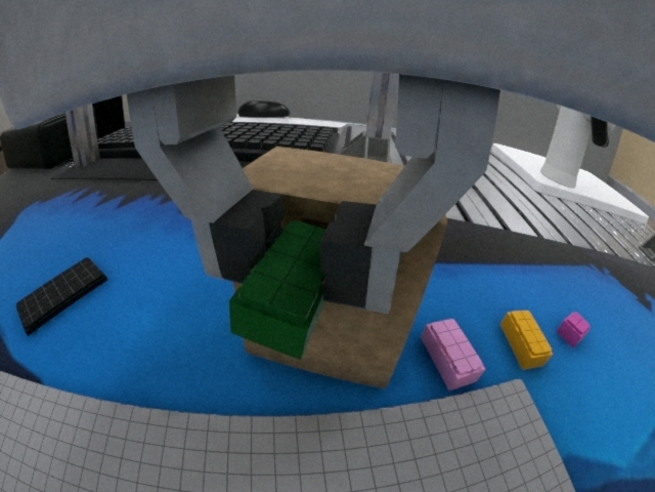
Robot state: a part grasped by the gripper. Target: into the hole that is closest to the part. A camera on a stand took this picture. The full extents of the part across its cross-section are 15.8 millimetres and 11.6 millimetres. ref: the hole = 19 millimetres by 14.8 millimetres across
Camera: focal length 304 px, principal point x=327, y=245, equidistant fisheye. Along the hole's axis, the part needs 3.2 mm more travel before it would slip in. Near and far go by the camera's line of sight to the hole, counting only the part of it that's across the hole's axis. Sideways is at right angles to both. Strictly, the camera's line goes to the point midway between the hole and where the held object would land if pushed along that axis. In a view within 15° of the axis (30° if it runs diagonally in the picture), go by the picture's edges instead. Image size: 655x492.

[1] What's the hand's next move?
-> Roll the part 7° counterclockwise, as seen from its rear end. Shift the part 3 mm away from the camera. Then guide it straight in.
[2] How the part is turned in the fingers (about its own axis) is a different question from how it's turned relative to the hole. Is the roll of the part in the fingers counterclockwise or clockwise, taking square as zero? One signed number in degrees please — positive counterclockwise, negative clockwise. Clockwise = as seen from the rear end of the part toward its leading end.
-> -11
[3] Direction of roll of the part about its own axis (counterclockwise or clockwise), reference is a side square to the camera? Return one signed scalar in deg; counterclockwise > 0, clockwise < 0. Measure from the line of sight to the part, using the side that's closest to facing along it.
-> 15
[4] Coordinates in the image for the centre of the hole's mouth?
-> x=312, y=243
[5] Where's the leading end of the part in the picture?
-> x=314, y=242
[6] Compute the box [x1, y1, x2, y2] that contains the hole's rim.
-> [280, 214, 348, 271]
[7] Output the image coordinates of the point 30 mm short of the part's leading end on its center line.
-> x=269, y=322
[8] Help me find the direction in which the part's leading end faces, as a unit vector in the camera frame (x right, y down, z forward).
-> [0.26, -0.52, 0.81]
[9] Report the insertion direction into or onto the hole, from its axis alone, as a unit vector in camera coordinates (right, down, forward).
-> [0.25, -0.52, 0.82]
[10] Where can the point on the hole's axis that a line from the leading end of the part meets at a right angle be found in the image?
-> x=309, y=249
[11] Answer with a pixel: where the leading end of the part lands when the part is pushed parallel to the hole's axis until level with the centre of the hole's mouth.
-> x=318, y=236
